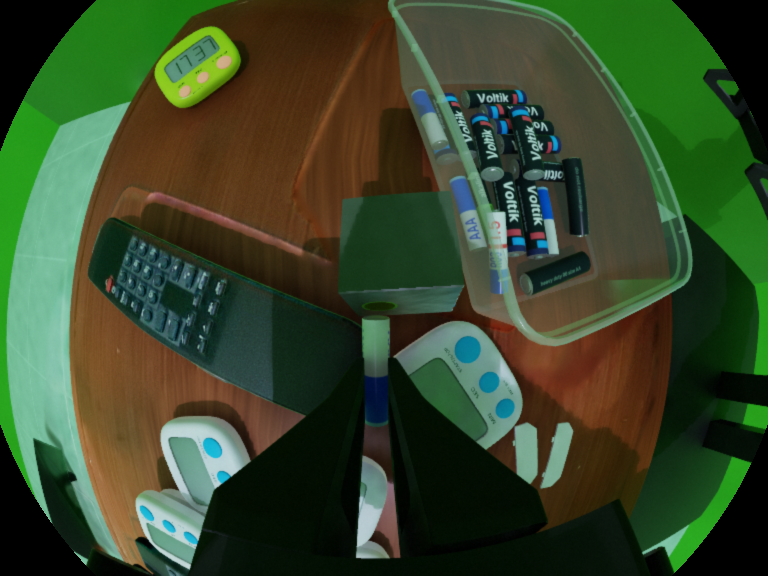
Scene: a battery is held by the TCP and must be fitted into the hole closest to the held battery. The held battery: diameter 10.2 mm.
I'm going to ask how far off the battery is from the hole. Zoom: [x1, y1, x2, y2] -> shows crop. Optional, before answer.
[310, 270, 440, 400]
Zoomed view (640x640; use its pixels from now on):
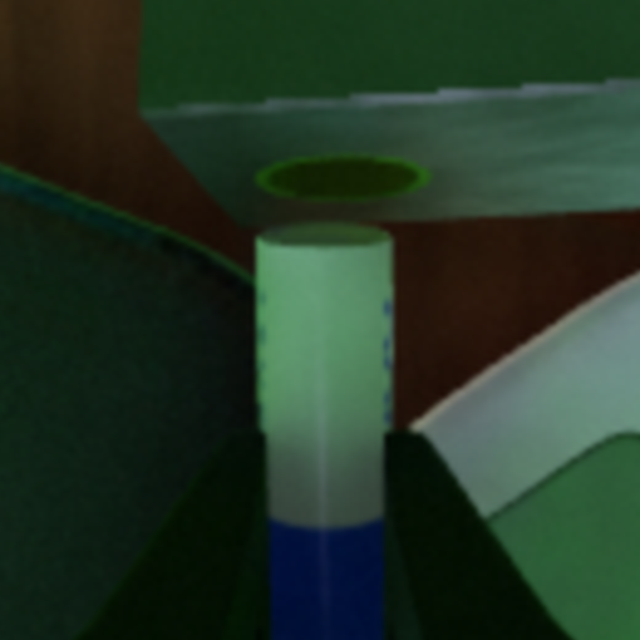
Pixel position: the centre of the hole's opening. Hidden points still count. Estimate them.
[343, 179]
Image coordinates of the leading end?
[323, 230]
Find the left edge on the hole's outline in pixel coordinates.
[266, 180]
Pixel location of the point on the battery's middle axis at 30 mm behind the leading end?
[327, 595]
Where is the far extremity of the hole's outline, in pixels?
[342, 198]
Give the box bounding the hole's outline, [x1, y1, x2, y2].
[266, 158, 419, 198]
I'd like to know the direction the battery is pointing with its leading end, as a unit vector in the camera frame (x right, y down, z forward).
[0.00, -1.00, -0.04]
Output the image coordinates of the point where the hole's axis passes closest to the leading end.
[343, 225]
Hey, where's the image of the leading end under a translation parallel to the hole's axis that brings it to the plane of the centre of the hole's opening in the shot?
[323, 185]
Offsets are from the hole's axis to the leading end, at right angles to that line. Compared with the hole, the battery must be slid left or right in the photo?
Right
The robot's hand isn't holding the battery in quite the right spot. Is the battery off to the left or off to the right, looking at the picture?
It's off to the left.
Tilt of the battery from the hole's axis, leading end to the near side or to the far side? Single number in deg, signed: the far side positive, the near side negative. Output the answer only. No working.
-21.3
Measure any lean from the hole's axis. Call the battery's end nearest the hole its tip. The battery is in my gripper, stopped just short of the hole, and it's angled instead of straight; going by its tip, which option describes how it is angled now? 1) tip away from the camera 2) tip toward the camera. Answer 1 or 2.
2
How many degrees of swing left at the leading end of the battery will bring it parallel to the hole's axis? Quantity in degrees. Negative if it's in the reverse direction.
0.6
